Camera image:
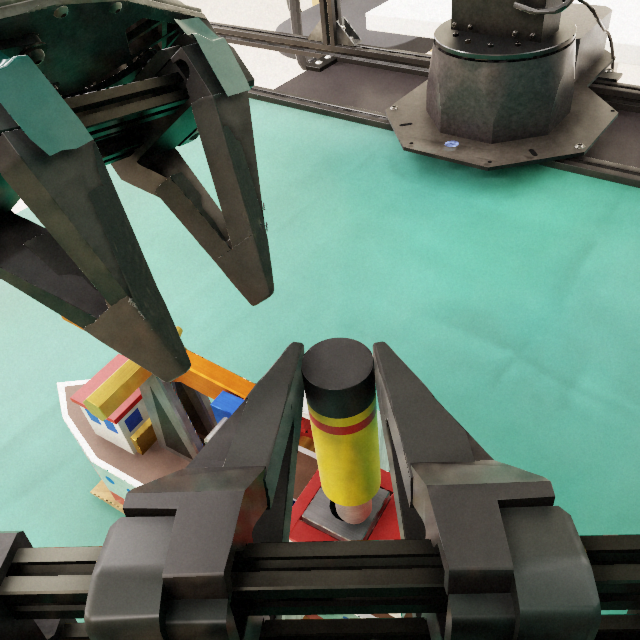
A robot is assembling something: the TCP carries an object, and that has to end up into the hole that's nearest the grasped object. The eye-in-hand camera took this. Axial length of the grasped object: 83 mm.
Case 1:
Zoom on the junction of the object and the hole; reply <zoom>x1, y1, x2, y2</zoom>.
<zoom>280, 460, 410, 590</zoom>
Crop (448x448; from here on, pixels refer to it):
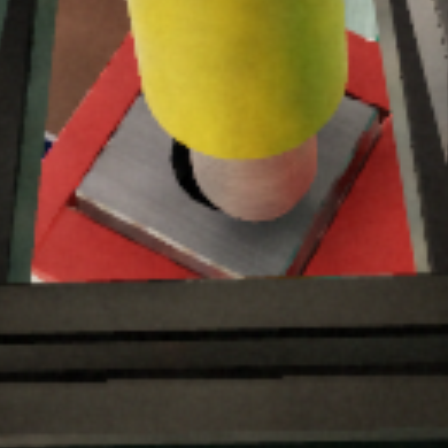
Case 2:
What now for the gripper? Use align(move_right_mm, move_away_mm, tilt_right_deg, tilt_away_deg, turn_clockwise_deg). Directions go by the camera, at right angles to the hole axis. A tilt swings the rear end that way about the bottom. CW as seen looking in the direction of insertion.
align(-2.2, 4.1, 0, -1, 0)
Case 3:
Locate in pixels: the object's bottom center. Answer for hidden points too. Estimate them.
[256, 174]
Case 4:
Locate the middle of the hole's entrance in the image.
[234, 153]
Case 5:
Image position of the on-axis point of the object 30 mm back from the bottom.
[238, 19]
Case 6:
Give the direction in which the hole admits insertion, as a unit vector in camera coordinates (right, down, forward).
[0.10, 0.73, 0.67]
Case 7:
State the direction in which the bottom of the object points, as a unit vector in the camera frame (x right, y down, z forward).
[0.10, 0.74, 0.66]
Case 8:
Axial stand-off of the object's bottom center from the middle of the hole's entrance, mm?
2 mm
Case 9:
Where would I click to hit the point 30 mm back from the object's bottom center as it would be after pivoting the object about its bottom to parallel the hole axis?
[237, 23]
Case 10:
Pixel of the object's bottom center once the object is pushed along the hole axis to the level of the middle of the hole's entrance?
[257, 183]
